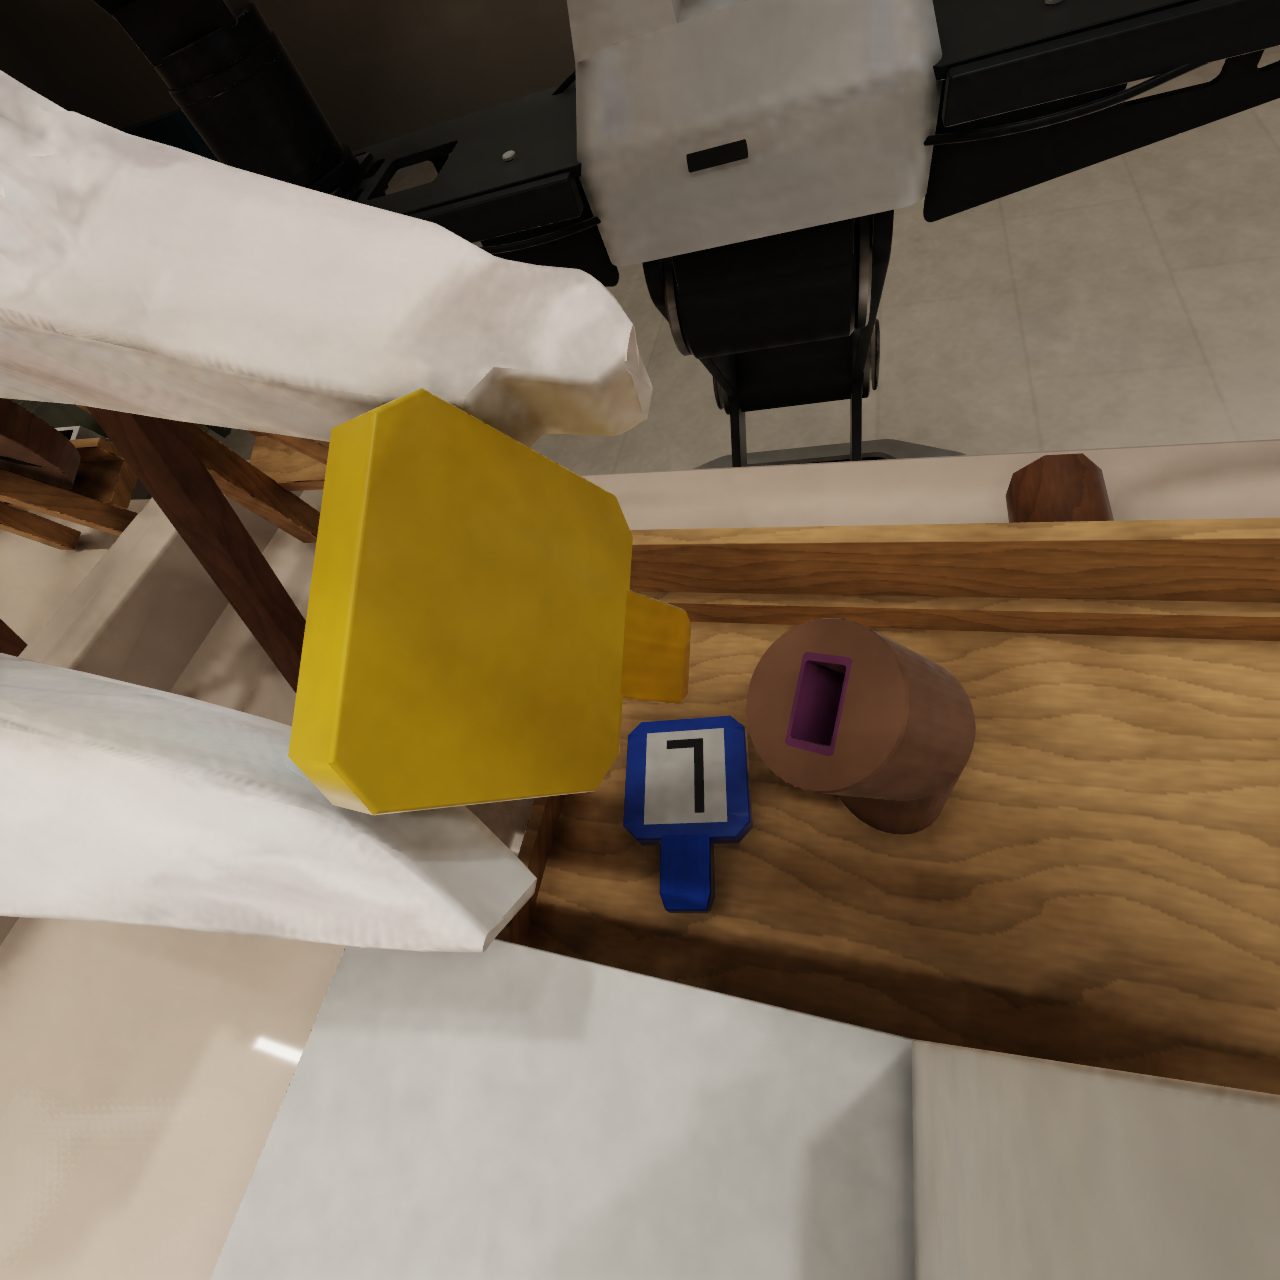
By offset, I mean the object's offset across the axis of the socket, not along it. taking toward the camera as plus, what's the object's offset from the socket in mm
-2 mm

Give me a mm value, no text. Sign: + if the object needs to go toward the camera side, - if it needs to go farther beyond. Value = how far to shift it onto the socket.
2

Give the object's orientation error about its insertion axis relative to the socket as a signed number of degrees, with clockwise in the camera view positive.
-9.1°

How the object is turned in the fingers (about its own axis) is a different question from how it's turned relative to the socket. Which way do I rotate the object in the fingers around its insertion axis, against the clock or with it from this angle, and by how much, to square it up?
With the clock, 9.6°

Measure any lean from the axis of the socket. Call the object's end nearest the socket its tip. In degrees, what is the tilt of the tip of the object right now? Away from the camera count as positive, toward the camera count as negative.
+12.1°

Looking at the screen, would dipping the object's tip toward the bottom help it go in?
Yes
